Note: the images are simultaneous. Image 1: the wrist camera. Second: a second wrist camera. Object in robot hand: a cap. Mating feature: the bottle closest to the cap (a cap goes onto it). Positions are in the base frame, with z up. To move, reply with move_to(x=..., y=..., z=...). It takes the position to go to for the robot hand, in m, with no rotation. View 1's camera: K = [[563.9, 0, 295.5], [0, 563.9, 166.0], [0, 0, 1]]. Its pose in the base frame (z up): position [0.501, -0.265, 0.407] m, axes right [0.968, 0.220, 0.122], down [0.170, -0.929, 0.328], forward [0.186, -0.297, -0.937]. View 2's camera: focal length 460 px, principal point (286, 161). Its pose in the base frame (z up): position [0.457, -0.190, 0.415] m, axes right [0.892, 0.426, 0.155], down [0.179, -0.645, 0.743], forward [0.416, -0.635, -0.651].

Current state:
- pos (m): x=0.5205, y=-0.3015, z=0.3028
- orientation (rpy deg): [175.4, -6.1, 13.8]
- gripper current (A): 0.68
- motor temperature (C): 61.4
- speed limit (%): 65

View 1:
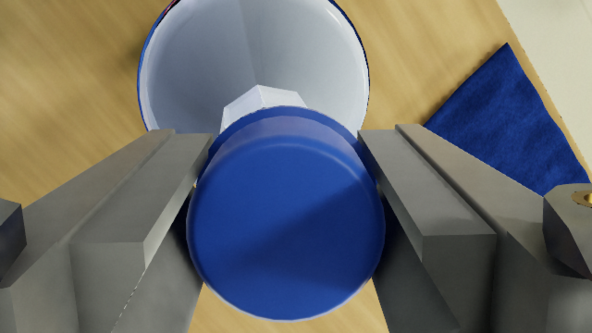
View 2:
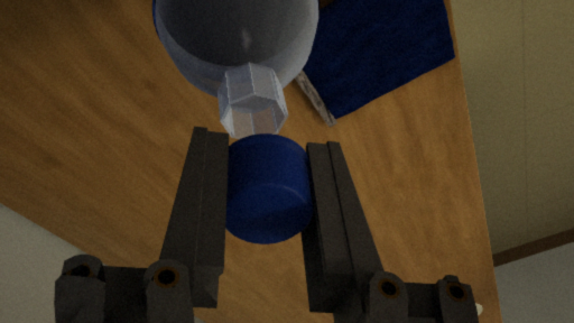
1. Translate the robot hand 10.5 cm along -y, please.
move_to(x=0.5205, y=-0.4065, z=0.3028)
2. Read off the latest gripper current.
0.68 A
